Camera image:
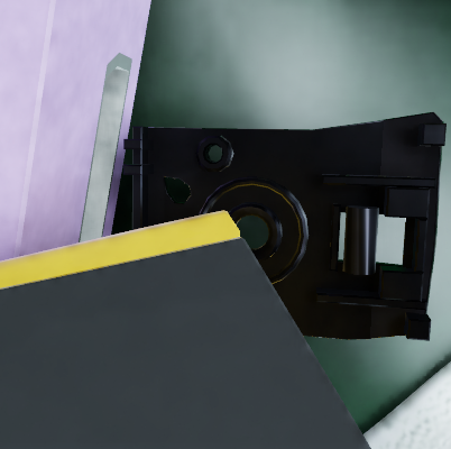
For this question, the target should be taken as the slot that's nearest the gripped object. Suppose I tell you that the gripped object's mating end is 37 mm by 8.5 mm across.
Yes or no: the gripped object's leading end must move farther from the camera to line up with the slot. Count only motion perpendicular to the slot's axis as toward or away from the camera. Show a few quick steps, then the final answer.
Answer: Leading end at (131, 228), slot at (103, 164)
Gap along the axis ≈ 10.9 mm
Pushed straight in, it lands at (78, 215)
Its miss has a component of 13.3 px closer to the camera
Scale that way ≈ 2.21 px/mm
Offset = 13.3 / 2.21 = 6.0 mm
Answer: yes
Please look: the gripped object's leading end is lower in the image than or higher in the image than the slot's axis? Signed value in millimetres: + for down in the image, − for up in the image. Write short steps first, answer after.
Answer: Leading end at (131, 228), slot at (103, 164)
Gap along the axis ≈ 10.9 mm
Pushed straight in, it lands at (78, 215)
Its miss has a component of 54.7 px down in the image
Scale that way ≈ 5.16 px/mm
Offset = 54.7 / 5.16 = 10.6 mm
Answer: 10.6
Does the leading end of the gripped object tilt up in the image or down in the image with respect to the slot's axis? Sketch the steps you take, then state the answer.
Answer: Leading end at (131, 228)
50 mm back along its center line: (416, 243)
If it were straight, that would be at (409, 296)
The difference has a component of 54.0 px up in the image
At about 6.02 px/mm, that's 54.0 / 6.02 = 9.0 mm
Its tail end leans asin(9.0 / 50) = 10° that way, so its leading end points down in the image
Answer: down
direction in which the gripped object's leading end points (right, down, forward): [-0.98, -0.05, 0.20]
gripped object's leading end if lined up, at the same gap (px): (154, 176)
